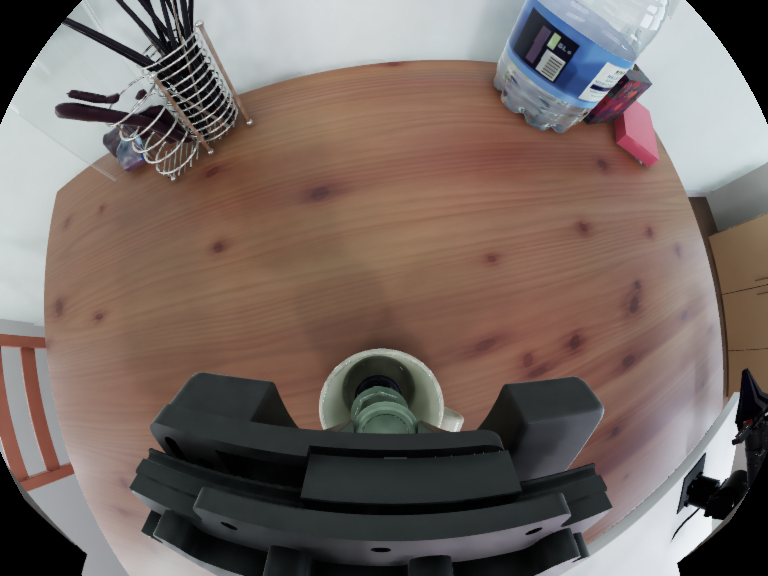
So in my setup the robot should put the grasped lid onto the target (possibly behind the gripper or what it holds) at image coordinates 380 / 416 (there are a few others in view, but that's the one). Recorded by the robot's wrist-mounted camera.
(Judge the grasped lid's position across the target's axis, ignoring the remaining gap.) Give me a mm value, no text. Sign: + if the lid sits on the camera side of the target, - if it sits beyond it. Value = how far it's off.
-5.2

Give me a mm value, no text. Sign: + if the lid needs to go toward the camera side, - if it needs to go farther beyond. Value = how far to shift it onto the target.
5.2

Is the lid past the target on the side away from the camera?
Yes

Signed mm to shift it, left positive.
1.8 mm
